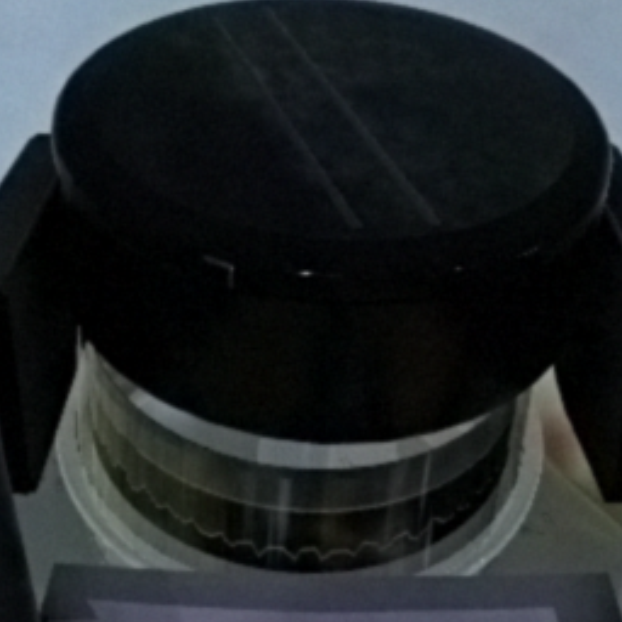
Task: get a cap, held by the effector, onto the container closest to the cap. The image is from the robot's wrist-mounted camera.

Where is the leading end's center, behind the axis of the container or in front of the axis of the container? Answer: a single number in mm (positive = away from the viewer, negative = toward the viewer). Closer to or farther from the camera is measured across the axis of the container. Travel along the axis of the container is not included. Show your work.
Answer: Leading end at (322, 261), container at (310, 307)
Gap along the axis ≈ 3.1 mm
Pushed straight on, it lands at (320, 284)
Its miss has a component of 24.1 px away from the viewer
Scale that way ≈ 5.82 px/mm
Offset = 24.1 / 5.82 = 4.1 mm
Final answer: 4.1
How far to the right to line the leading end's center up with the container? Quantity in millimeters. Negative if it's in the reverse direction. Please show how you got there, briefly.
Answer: Leading end at (322, 261), container at (310, 307)
Gap along the axis ≈ 3.1 mm
Pushed straight on, it lands at (320, 284)
Its miss has a component of 8.4 px to the right
Scale that way ≈ 9.41 px/mm
Offset = 8.4 / 9.41 = 0.9 mm
Final answer: -0.9
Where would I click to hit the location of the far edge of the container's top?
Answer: (321, 182)
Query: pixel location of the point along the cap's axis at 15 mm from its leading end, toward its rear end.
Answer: (331, 139)
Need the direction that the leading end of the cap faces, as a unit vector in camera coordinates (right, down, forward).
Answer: [-0.04, 0.84, 0.55]
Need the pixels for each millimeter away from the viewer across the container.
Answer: 6.0
